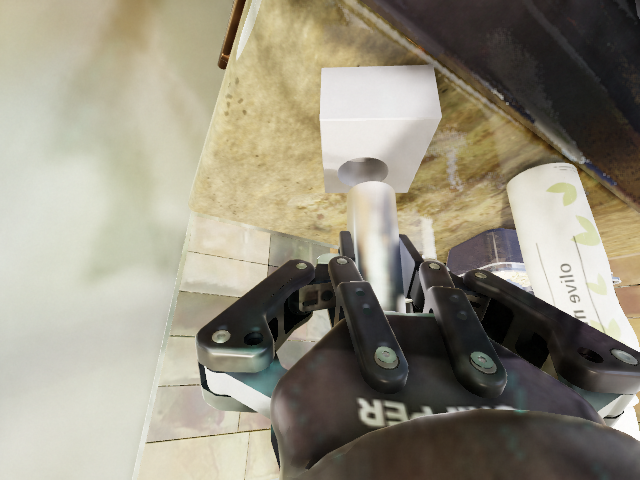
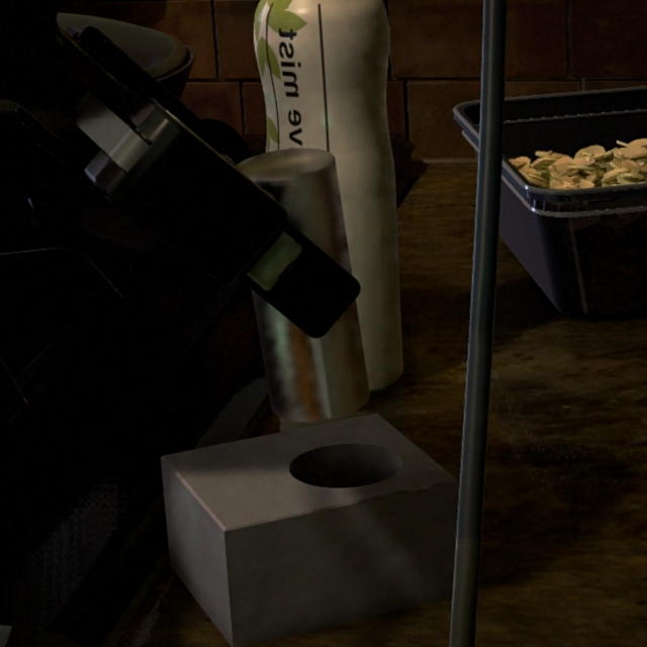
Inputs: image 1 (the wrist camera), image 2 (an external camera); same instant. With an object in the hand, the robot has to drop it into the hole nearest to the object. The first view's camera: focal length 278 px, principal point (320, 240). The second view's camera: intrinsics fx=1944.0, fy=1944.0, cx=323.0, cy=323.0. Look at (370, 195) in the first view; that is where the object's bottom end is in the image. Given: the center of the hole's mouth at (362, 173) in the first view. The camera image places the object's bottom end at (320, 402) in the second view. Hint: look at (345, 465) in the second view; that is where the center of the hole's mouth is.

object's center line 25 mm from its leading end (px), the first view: (371, 229)
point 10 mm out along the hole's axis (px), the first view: (362, 185)
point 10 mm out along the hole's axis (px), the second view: (343, 436)
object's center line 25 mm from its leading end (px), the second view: (310, 328)
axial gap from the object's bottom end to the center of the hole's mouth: 21.1 mm
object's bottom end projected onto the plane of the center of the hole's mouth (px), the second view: (324, 463)
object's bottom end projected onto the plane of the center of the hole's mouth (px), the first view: (369, 168)
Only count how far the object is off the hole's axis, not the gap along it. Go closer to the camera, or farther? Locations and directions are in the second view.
Closer.
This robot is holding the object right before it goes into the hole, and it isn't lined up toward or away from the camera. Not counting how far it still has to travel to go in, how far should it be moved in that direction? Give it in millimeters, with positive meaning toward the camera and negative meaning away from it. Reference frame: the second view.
+2.1 mm
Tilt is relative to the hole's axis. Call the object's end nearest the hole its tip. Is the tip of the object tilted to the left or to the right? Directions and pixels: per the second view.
The tip is tilted to the right.
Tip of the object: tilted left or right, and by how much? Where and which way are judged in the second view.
Right by 4°
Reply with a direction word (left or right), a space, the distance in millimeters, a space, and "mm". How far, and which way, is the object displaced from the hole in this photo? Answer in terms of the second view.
left 6.6 mm
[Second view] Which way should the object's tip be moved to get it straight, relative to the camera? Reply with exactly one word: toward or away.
toward
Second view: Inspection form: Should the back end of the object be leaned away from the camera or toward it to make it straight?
The back end should be leaned 2° away from the camera.
